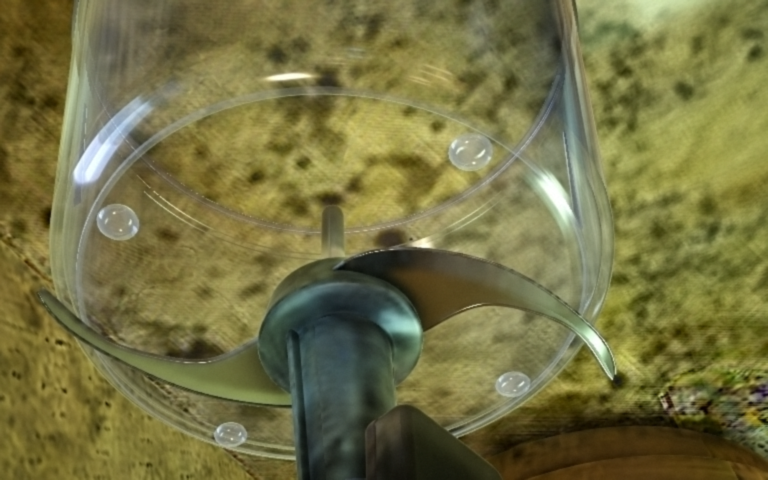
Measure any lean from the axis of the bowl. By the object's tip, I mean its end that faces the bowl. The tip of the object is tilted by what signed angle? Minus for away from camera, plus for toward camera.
-10°

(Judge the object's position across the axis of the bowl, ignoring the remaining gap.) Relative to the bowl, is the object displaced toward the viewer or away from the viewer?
Toward the viewer
